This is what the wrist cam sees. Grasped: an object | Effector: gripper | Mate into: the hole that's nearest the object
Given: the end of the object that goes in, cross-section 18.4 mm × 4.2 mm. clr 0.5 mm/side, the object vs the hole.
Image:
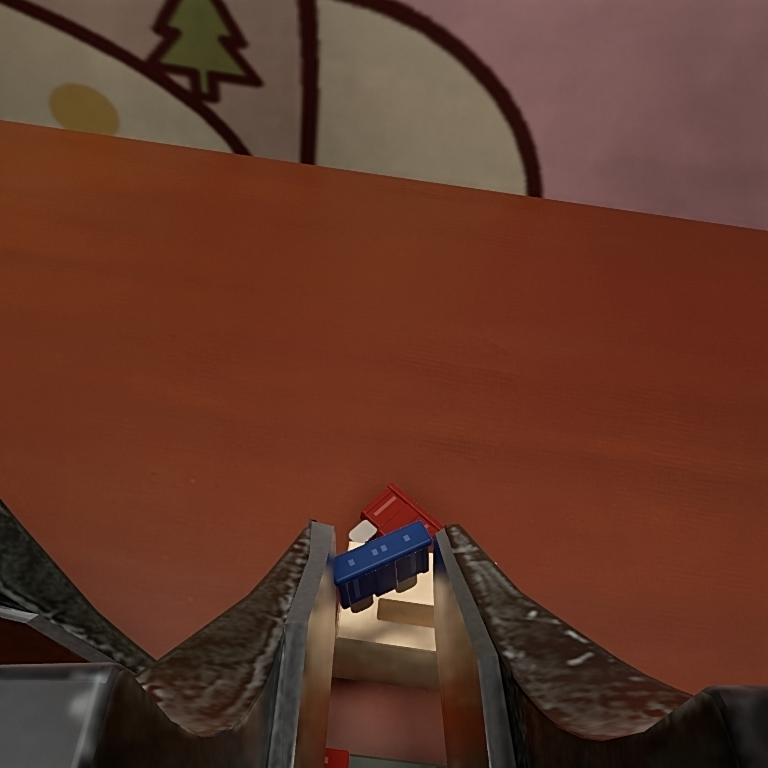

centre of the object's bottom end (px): (384, 599)
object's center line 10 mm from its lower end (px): (382, 575)
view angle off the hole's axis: 27°
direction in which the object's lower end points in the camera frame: [0.05, 0.65, 0.76]
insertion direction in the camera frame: [-0.12, 0.64, 0.75]
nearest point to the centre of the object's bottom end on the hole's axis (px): (433, 581)
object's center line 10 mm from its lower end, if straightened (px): (391, 575)
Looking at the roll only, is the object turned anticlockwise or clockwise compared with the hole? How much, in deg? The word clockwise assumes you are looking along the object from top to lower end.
31° anticlockwise
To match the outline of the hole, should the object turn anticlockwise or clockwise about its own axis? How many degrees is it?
31° clockwise
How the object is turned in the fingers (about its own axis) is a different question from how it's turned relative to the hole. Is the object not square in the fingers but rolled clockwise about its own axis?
no
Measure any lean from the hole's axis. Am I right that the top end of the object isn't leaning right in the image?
Yes
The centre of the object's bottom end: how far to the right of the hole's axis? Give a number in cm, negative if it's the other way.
-0.82
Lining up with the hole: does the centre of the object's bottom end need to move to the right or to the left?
right
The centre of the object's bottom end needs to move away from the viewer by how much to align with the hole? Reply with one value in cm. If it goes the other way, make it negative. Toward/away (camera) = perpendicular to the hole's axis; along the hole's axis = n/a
0.73
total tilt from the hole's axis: 10°
